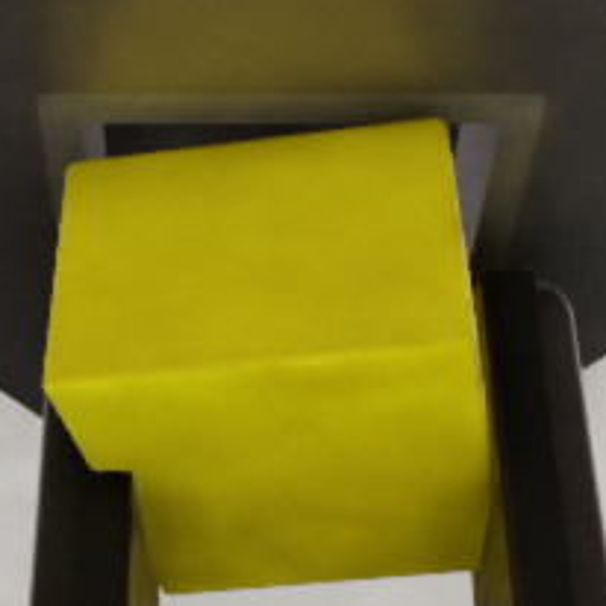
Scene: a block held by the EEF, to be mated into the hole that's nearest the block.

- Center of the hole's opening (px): (284, 260)
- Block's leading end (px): (291, 267)
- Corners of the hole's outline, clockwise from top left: (79, 123), (501, 123), (445, 368), (111, 369)
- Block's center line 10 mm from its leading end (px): (294, 389)
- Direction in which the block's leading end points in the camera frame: [0.00, -0.70, 0.71]
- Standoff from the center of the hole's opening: 1.9 mm
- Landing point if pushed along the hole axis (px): (290, 245)

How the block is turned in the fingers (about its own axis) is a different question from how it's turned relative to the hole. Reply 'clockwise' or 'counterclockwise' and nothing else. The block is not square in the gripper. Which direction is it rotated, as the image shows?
counterclockwise

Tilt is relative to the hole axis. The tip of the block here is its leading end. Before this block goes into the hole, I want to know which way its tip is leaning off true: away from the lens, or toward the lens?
Away from the lens

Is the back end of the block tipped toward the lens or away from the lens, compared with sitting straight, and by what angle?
Toward the lens, 2°

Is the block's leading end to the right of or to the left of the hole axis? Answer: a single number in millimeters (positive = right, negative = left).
+0.6

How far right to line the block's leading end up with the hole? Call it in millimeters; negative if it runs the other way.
-0.6

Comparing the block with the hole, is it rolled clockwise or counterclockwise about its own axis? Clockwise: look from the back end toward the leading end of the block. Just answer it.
Counterclockwise

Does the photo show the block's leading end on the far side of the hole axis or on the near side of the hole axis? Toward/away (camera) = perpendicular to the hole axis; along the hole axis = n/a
Near side

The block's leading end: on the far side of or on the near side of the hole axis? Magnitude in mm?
Near side, 2.2 mm

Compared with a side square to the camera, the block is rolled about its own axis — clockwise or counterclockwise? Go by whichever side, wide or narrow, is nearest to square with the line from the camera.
Counterclockwise
